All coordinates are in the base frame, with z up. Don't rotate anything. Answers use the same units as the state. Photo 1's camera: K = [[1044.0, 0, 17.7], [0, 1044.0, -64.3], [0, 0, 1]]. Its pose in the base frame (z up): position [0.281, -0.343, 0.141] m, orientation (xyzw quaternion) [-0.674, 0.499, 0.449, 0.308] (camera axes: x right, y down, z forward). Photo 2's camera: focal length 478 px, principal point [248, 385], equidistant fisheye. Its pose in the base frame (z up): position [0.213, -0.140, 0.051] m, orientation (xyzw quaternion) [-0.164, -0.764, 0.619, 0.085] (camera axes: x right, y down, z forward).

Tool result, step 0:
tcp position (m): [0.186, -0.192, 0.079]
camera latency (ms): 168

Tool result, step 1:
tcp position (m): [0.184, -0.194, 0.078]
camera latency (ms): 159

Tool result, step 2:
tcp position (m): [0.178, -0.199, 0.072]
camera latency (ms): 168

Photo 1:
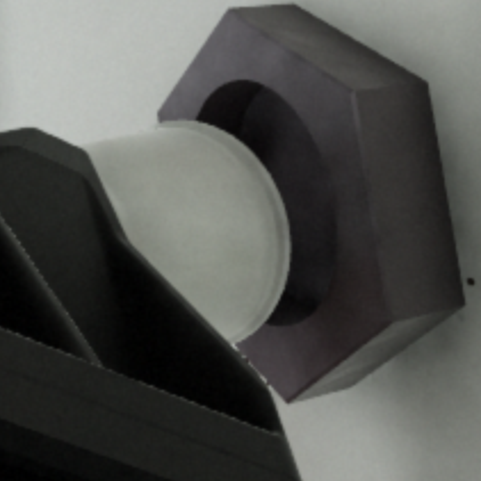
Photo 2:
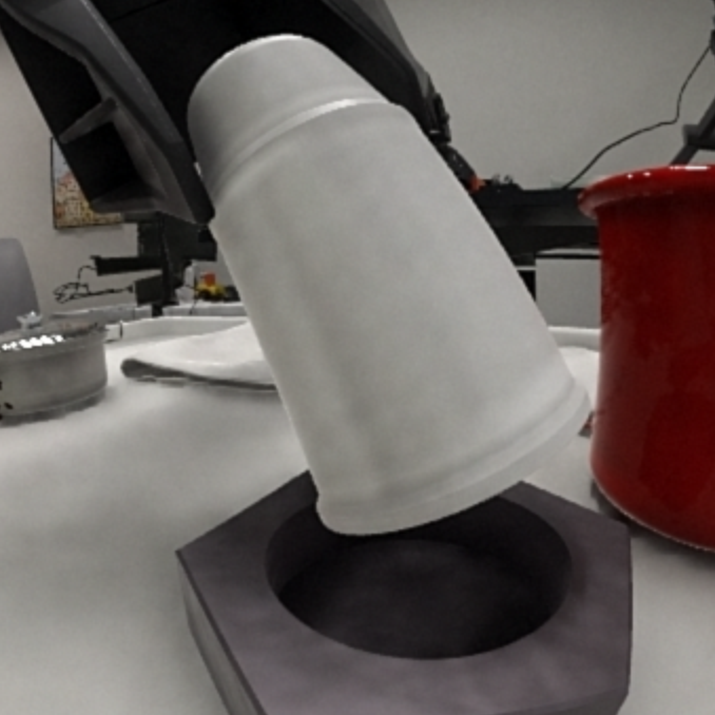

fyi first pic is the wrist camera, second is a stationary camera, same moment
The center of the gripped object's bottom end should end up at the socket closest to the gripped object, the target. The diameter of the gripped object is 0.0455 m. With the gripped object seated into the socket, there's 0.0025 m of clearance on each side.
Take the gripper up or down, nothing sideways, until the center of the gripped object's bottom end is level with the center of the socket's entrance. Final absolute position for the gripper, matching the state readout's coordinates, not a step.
[0.178, -0.199, 0.057]
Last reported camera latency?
168 ms
